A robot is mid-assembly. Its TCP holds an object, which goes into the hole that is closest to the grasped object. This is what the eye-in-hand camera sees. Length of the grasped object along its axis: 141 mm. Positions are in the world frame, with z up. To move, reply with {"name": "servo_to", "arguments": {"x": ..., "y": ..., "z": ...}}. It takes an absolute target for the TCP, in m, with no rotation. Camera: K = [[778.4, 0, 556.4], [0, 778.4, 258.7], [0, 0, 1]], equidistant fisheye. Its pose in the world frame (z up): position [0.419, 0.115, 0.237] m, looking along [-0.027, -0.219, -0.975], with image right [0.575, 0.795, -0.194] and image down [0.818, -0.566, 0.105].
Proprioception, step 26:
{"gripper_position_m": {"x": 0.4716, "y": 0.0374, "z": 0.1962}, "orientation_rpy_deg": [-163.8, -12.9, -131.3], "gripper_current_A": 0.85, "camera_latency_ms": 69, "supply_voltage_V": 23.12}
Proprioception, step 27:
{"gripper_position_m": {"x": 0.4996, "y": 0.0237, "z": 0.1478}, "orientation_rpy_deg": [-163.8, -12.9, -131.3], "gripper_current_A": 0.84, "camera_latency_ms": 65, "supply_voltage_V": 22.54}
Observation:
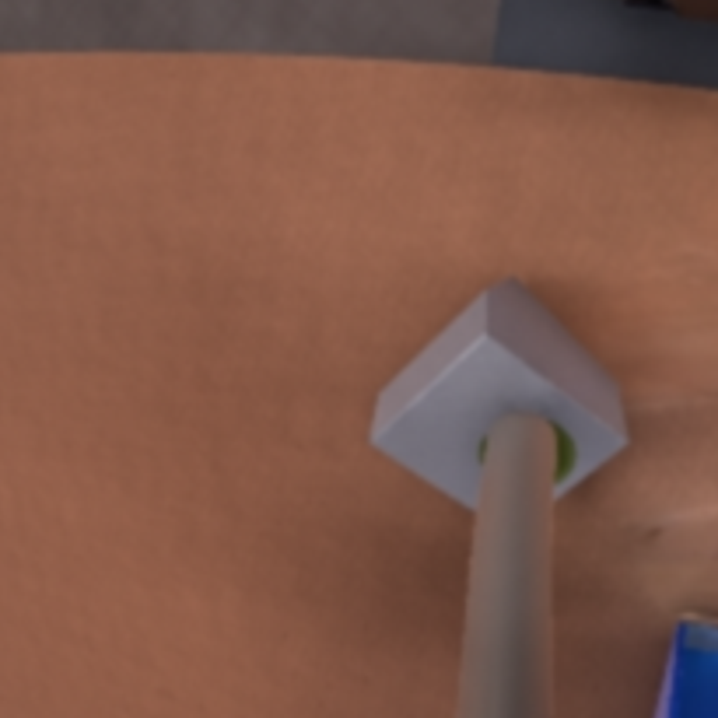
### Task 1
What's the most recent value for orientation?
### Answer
[-163.8, -12.9, -131.3]

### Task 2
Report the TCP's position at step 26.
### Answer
{"x": 0.4716, "y": 0.0374, "z": 0.1962}
